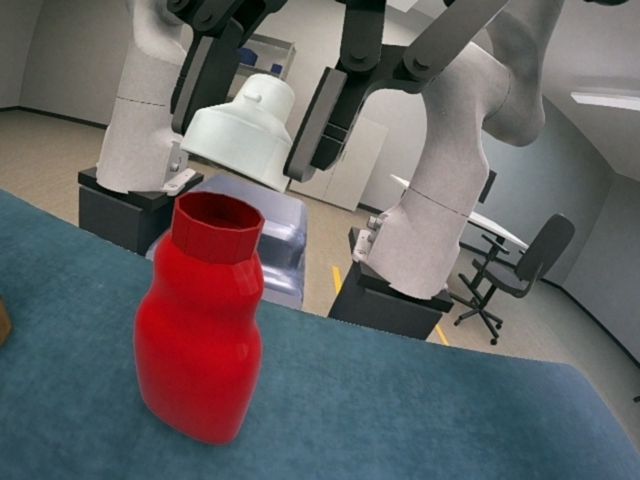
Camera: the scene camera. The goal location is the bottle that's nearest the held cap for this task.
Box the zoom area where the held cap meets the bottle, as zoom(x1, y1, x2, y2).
zoom(50, 0, 350, 300)
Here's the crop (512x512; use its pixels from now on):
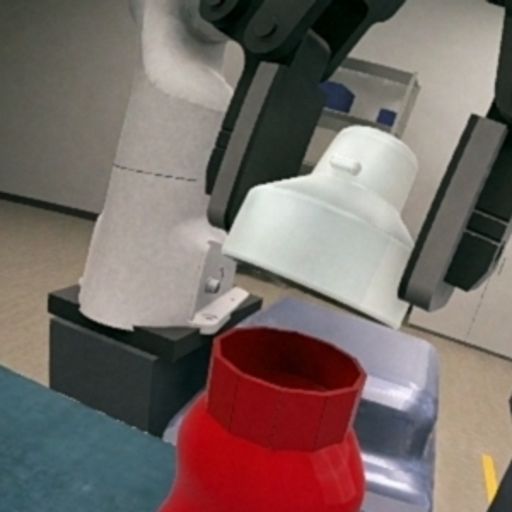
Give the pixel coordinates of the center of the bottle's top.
(290, 356)
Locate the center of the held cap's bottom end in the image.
(308, 291)
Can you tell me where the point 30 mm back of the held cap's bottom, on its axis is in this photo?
(369, 167)
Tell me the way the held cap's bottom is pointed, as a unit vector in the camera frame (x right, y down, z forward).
[-0.41, 0.91, 0.06]
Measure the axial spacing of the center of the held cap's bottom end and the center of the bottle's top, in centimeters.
1.53 cm
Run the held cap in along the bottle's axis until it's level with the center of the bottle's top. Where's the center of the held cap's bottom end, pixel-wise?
(291, 357)
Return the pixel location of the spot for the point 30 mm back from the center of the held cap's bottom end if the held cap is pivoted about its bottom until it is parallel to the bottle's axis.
(351, 153)
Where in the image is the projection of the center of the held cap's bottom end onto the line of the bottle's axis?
(307, 290)
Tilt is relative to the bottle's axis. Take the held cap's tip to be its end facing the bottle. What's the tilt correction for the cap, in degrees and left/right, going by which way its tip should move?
9° right
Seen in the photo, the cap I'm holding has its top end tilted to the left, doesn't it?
No
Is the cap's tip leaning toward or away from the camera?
It's leaning toward the camera.
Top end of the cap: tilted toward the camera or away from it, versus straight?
Away
